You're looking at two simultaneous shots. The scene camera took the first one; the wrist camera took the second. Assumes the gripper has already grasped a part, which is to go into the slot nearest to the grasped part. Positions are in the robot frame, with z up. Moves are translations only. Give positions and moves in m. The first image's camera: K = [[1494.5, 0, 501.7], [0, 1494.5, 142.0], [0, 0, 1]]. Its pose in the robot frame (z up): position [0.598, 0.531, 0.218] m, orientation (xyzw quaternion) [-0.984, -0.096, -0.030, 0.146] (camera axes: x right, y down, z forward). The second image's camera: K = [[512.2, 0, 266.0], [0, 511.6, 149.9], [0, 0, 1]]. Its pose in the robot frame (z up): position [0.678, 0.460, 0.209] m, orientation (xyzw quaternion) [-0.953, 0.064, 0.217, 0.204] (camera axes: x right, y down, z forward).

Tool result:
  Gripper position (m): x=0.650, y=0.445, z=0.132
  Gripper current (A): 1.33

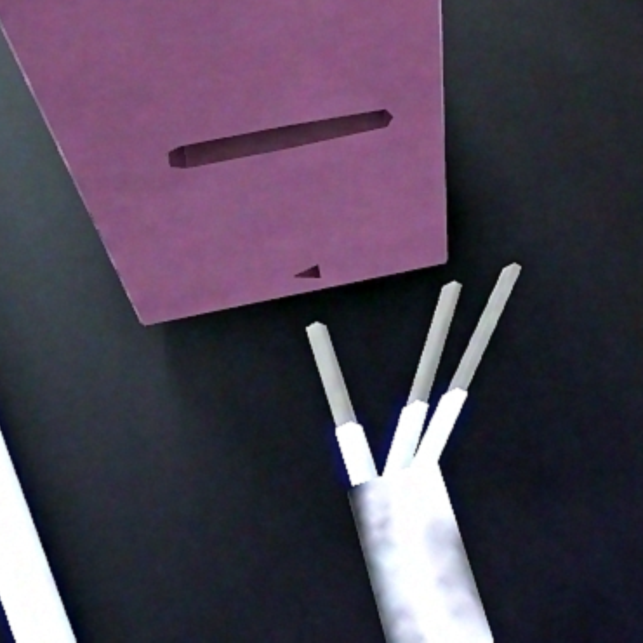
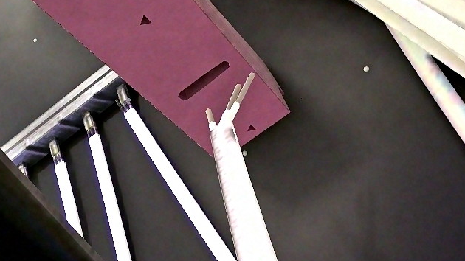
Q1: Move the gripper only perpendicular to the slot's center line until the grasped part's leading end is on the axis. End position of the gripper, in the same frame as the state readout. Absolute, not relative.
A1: x=0.641, y=0.440, z=0.127

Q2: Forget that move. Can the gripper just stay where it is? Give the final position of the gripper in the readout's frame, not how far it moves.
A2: x=0.650, y=0.445, z=0.132
